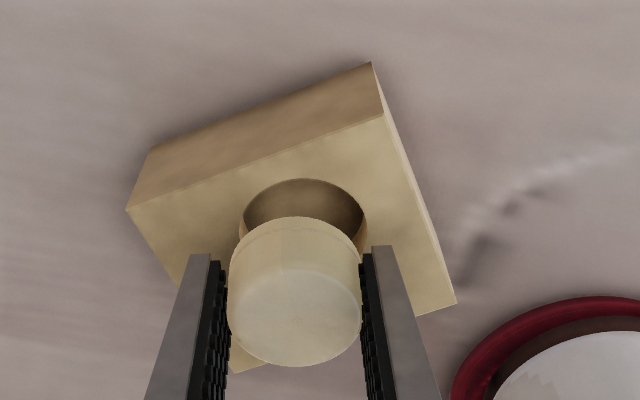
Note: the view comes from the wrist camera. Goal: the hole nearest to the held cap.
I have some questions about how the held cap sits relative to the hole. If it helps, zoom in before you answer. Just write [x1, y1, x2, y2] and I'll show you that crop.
[150, 130, 400, 380]
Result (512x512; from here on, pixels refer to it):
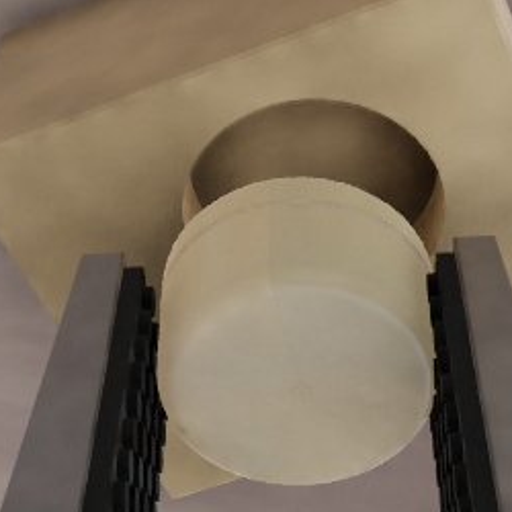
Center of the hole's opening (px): (314, 212)
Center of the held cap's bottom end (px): (298, 287)
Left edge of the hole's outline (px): (182, 213)
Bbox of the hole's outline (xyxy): [183, 98, 445, 316]
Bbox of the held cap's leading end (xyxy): [164, 174, 433, 388]
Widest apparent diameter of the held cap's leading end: 269 px
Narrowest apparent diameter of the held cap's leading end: 214 px
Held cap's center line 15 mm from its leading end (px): (298, 376)
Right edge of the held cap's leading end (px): (433, 286)
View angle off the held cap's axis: 38°
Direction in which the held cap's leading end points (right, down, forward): [-0.03, -0.52, 0.85]
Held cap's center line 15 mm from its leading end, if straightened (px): (298, 376)
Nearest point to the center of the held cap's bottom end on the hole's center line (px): (314, 269)
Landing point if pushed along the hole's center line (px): (299, 230)
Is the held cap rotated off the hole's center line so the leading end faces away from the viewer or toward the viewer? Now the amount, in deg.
0°
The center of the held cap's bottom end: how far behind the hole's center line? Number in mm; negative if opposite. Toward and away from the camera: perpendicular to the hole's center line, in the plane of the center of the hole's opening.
2
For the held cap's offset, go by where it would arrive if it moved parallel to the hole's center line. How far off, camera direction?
2 mm too far from the camera.
